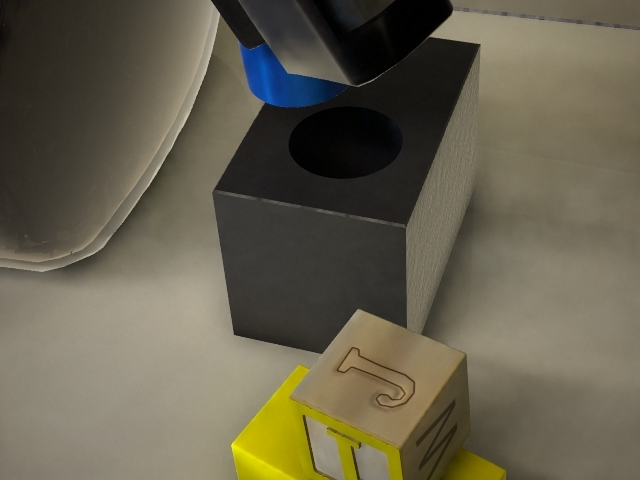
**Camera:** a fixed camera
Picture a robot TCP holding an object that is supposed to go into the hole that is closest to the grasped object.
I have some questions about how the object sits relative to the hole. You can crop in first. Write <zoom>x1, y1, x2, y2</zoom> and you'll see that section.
<zoom>180, 0, 530, 350</zoom>
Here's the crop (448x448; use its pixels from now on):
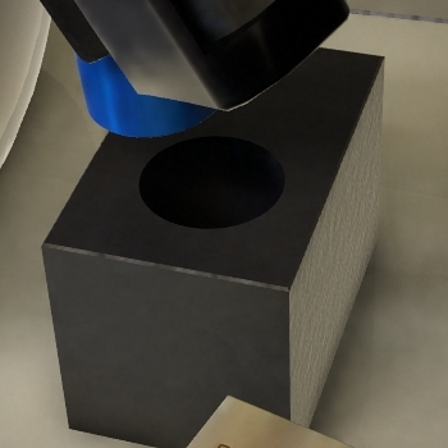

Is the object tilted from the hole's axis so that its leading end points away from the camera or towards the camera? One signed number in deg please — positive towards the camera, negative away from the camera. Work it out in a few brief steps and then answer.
If it were straight, the object would be seen about 54° from end-on
It's seen about 55° from end-on
Its back end leans 55 - 54 = 1° away from the camera, so its leading end points towards the camera
Final answer: 1

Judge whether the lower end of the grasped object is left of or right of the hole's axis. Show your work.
Leading end at (157, 94), hole at (211, 181)
Gap along the axis ≈ 21.2 mm
Pushed straight in, it lands at (164, 176)
Its miss has a component of 47.3 px left
Scale that way ≈ 4.72 px/mm
Offset = 47.3 / 4.72 = 10.0 mm
Final answer: left

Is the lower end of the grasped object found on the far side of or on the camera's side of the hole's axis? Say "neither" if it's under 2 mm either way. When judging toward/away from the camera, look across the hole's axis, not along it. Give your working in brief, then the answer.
Leading end at (157, 94), hole at (211, 181)
Gap along the axis ≈ 21.2 mm
Pushed straight in, it lands at (164, 176)
Its miss has a component of 8.1 px away from the camera
Scale that way ≈ 2.98 px/mm
Offset = 8.1 / 2.98 = 2.7 mm
Final answer: far side

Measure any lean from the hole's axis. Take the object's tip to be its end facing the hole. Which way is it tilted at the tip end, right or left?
right

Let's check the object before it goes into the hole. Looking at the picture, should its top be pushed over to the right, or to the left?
Right
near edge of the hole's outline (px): (215, 229)
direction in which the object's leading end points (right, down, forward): [0.14, 0.72, 0.68]
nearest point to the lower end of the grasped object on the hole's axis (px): (207, 99)
